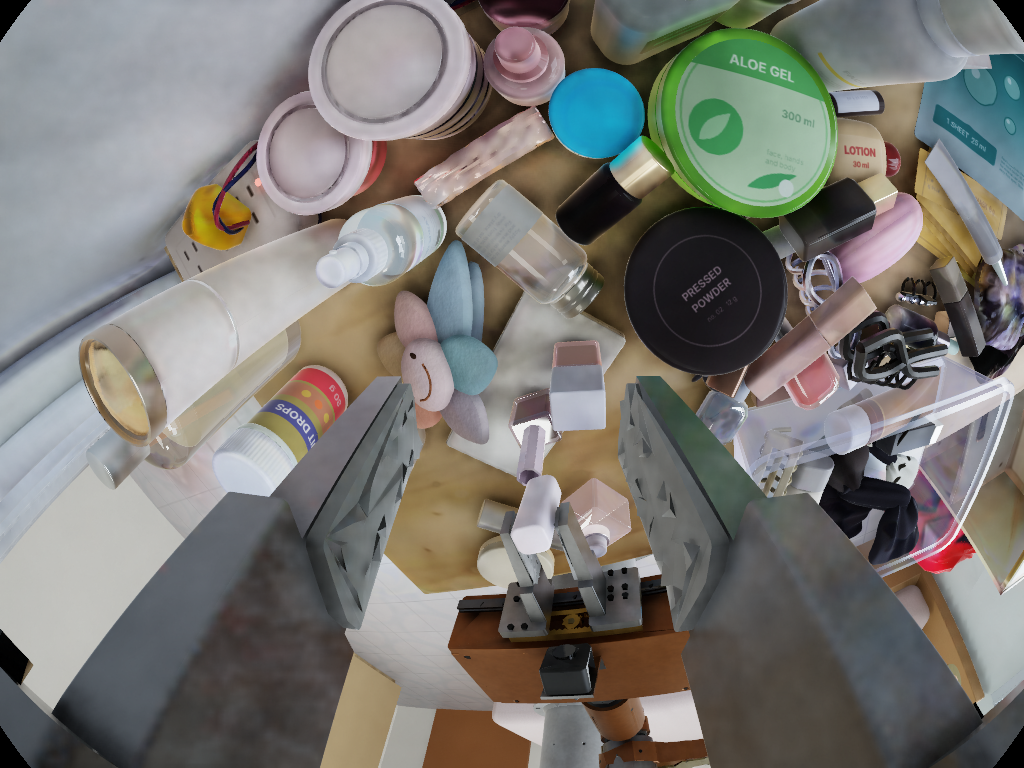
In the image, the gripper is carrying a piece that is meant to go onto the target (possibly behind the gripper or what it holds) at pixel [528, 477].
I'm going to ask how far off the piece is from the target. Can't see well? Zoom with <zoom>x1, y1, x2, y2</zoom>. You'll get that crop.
<zoom>470, 430, 600, 560</zoom>
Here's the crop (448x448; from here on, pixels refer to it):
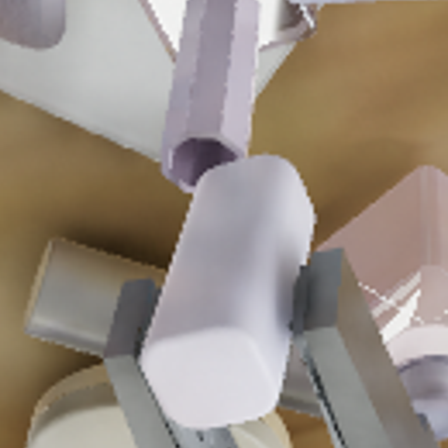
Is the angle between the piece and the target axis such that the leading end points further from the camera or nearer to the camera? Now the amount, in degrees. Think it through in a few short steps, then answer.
If it were straight, the piece would be seen about 44° from end-on
It's seen about 33° from end-on
Its rear end leans 44 - 33 = 11° nearer to the camera, so its leading end points further from the camera
So: 11° further
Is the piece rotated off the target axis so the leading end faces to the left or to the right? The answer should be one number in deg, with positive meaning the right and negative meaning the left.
5
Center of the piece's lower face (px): [256, 202]
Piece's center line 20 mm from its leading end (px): [236, 277]
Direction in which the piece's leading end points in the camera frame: [0.20, -0.31, 0.93]
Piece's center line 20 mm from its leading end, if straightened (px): [246, 299]
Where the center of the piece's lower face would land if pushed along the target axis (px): [260, 162]
